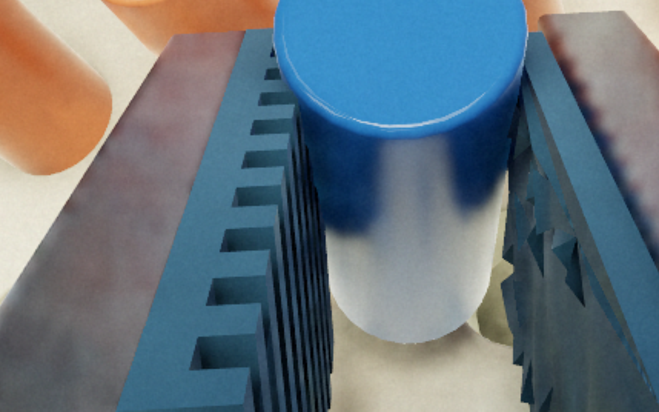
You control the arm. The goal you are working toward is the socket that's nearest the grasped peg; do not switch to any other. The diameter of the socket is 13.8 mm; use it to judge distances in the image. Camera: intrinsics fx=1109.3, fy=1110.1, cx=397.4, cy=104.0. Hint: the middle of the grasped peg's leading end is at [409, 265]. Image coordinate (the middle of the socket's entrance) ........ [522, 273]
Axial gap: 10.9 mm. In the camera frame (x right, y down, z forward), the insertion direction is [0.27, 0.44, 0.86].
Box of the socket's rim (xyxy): [450, 205, 596, 346]
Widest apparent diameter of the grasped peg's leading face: 164 px
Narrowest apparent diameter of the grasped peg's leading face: 155 px
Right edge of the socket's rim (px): [596, 267]
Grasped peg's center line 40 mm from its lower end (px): [399, 22]
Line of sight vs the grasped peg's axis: 20°
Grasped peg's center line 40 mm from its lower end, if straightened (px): [226, 45]
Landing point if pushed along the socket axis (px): [438, 300]
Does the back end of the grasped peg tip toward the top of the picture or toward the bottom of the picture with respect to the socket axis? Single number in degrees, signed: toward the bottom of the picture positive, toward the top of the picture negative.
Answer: -1
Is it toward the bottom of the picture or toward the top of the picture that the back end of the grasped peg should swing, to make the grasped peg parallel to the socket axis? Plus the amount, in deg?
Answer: Down, 1°
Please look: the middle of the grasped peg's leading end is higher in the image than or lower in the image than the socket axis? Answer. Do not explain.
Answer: Lower
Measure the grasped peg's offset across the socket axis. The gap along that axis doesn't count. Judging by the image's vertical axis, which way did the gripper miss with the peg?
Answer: Down
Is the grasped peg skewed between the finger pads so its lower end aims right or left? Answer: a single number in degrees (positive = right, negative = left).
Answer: 0
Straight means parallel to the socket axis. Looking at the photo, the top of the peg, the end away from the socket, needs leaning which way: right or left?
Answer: left
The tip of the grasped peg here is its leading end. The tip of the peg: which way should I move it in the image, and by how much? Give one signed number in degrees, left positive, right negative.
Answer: -14°
